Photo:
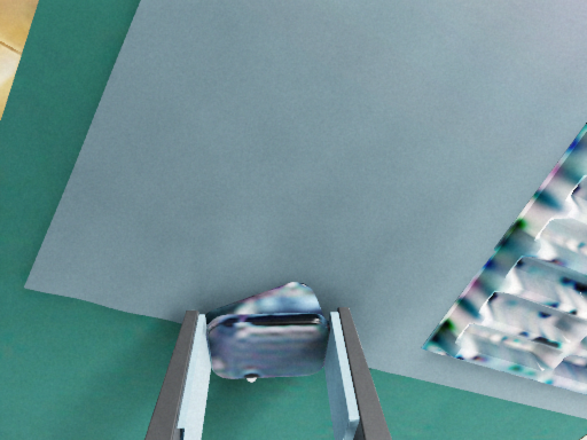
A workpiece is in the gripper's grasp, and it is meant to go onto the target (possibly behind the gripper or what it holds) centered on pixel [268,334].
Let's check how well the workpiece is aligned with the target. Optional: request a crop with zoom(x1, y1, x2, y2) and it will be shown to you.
zoom(120, 180, 380, 440)
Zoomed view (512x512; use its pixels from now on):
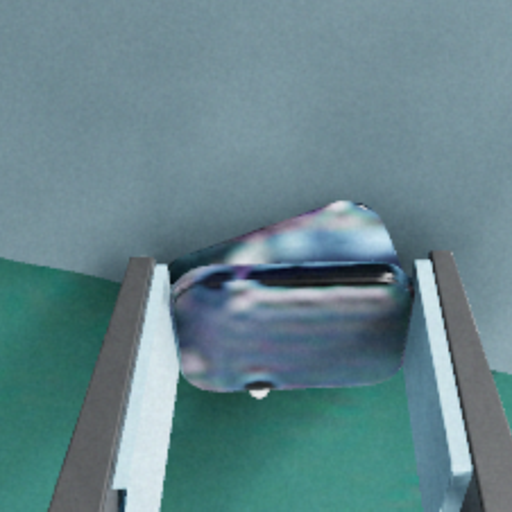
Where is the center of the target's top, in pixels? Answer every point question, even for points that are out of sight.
x=292, y=304
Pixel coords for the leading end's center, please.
x=293, y=319
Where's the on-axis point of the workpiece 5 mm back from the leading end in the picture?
x=293, y=342
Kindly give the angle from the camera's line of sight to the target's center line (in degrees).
43°
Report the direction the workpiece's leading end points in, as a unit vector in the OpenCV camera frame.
[-0.07, -0.59, 0.81]
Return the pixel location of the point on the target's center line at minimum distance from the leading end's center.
x=293, y=319
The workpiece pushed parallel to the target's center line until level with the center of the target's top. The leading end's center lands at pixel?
x=292, y=304
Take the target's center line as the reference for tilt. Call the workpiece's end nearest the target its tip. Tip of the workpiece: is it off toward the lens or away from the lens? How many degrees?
Toward the lens, 10°
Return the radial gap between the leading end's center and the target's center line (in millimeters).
0.2 mm
